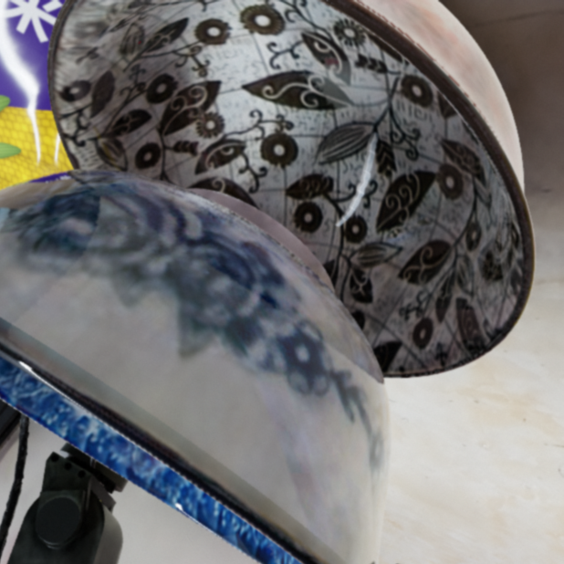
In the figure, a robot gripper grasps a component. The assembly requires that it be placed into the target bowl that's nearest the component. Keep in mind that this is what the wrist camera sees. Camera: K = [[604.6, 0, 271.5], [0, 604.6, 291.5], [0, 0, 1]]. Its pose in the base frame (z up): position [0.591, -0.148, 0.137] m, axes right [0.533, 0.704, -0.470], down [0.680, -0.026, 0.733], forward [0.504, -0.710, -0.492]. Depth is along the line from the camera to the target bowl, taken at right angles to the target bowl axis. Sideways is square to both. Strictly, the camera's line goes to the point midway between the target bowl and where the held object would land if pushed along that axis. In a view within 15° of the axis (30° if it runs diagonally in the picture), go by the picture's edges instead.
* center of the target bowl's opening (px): (264, 220)
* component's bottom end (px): (249, 258)
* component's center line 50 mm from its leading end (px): (125, 436)
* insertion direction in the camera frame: [0.47, -0.73, 0.49]
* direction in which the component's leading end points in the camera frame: [0.50, -0.77, 0.40]
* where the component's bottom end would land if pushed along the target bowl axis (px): (257, 246)
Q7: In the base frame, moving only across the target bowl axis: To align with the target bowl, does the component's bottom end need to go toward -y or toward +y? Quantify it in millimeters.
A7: +y, 8 mm
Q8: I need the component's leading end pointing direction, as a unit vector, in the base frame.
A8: [-0.05, 0.09, -0.99]
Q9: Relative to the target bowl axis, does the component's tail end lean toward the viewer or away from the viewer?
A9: away
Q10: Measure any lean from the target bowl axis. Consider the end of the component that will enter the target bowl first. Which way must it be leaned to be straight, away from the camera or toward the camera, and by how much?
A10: Away from the camera, 6°
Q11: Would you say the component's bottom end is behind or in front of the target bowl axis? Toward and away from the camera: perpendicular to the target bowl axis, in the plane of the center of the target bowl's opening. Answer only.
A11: behind
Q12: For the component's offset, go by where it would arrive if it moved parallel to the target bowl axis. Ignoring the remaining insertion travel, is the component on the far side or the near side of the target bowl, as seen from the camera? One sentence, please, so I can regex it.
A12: It is on the far side.
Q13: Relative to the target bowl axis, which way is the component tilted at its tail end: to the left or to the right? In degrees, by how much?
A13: 0 degrees
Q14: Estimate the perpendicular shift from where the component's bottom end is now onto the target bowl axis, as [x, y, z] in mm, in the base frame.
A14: [-7.5, 8.2, 0.0]
